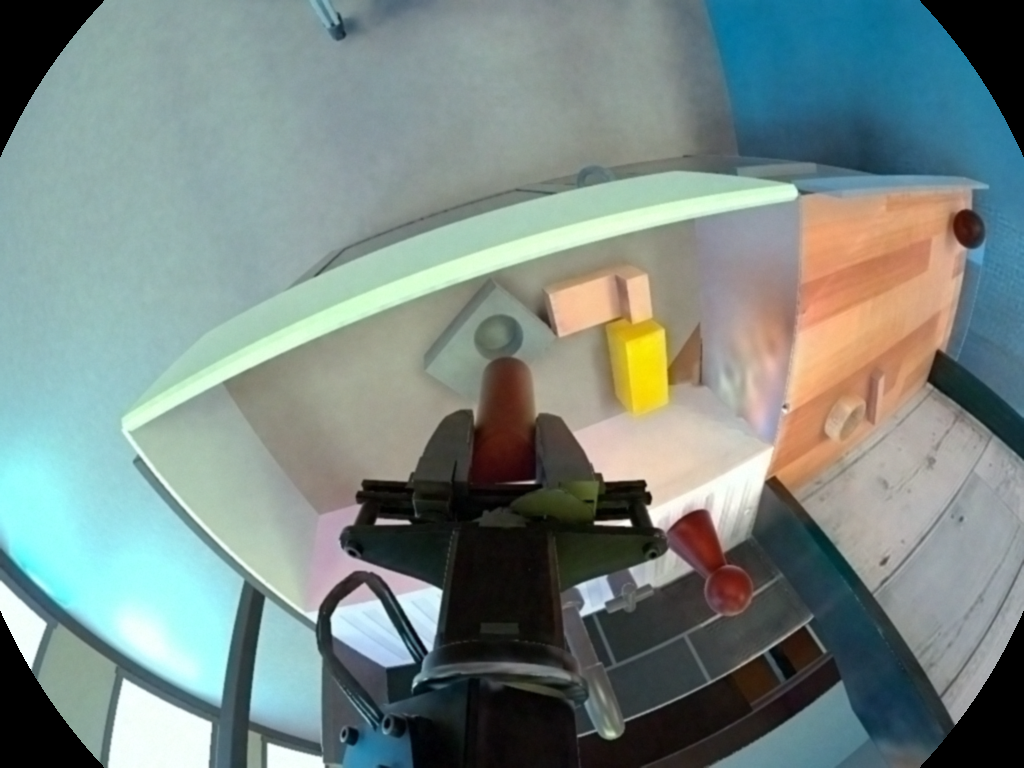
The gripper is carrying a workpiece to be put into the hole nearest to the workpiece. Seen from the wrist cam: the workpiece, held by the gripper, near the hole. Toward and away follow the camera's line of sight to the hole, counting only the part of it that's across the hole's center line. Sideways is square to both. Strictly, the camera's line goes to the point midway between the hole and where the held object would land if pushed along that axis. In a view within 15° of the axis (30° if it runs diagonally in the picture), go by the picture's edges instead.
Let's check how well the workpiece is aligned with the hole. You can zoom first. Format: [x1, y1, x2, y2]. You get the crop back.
[380, 280, 610, 510]
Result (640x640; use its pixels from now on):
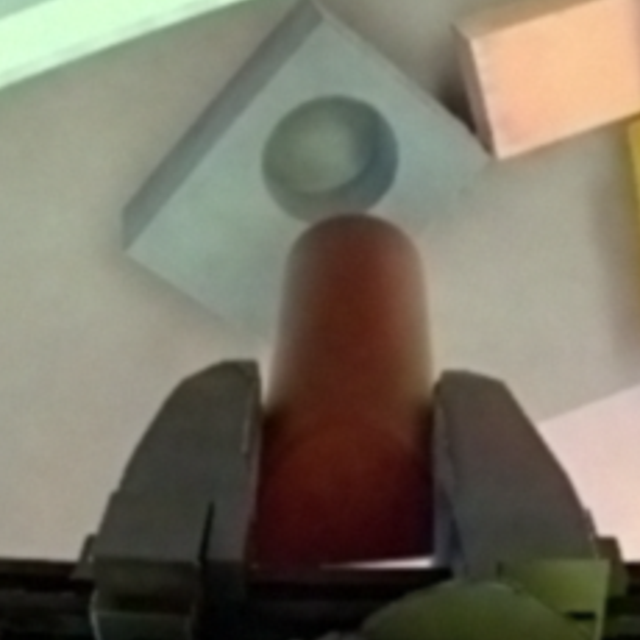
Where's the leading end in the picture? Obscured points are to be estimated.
(354, 276)
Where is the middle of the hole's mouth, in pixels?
(330, 161)
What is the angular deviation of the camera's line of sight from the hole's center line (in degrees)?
25
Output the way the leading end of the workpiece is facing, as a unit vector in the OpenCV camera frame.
[0.00, -0.50, 0.87]
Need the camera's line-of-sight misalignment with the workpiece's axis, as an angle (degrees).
29
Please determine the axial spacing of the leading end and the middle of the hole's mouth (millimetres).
24
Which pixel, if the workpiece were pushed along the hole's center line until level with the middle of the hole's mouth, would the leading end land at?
(329, 220)
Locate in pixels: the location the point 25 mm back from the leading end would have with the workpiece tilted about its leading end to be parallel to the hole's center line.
(385, 346)
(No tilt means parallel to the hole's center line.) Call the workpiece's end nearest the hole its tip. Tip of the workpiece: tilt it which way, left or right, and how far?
12° to the left
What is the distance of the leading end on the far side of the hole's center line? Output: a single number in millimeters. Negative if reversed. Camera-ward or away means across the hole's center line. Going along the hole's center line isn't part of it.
12
